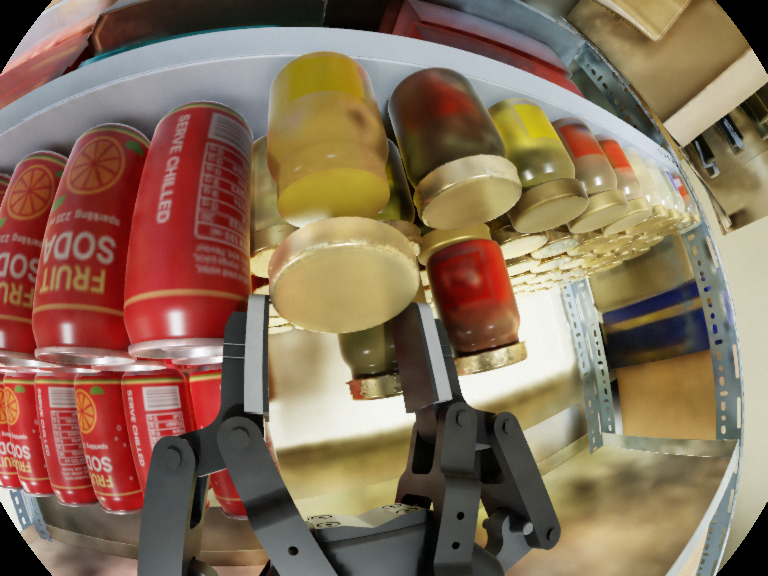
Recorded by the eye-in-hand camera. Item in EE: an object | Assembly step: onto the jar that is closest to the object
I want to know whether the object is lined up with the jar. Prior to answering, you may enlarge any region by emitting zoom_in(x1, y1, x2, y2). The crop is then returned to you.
zoom_in(190, 150, 440, 400)
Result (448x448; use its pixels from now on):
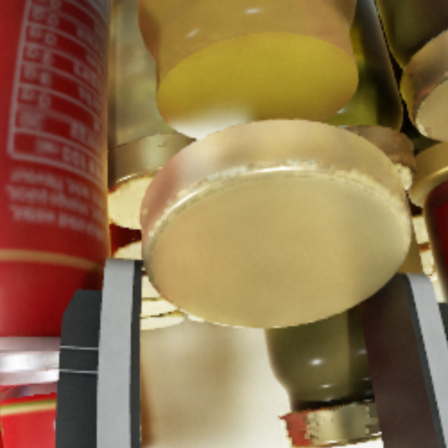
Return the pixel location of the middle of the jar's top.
(258, 96)
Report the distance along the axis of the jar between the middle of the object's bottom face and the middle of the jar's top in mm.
28.0 mm
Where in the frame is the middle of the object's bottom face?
(273, 220)
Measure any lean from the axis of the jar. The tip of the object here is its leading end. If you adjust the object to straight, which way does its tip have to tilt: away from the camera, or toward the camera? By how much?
Toward the camera, 21 degrees
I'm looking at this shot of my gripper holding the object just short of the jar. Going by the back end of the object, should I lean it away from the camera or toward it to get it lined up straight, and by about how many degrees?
Away from the camera, 21°
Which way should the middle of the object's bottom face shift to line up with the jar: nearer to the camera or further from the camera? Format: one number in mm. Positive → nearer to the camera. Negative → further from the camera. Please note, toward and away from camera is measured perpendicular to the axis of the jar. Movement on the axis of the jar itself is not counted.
-0.3
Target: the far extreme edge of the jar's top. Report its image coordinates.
(264, 141)
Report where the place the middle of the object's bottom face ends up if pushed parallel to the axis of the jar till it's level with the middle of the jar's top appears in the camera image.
(255, 96)
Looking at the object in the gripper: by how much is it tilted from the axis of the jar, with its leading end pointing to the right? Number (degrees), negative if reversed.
1
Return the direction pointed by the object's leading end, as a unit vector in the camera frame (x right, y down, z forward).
[-0.18, -0.80, 0.58]
